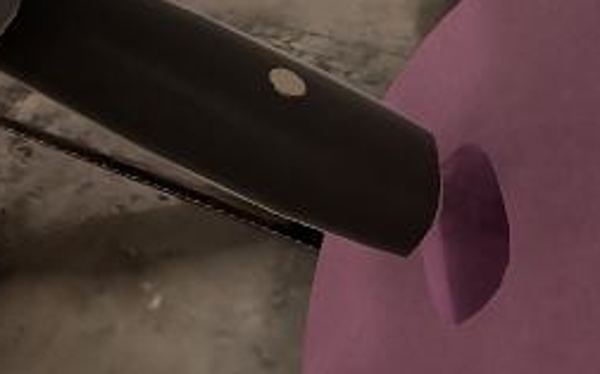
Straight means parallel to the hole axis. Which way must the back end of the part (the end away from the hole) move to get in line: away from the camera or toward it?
Toward it
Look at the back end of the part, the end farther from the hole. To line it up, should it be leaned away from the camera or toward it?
Toward it
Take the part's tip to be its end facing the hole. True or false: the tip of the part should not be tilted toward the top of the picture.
False
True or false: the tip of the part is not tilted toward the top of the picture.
True
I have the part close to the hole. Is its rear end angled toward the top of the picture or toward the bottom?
Top
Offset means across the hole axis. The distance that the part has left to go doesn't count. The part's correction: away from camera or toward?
Away from the camera.
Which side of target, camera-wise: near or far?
Near.
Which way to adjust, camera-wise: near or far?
Far.
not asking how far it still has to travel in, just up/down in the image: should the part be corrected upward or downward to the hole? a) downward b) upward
a
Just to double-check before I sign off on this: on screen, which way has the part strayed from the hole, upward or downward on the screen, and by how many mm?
Upward, 1.1 mm
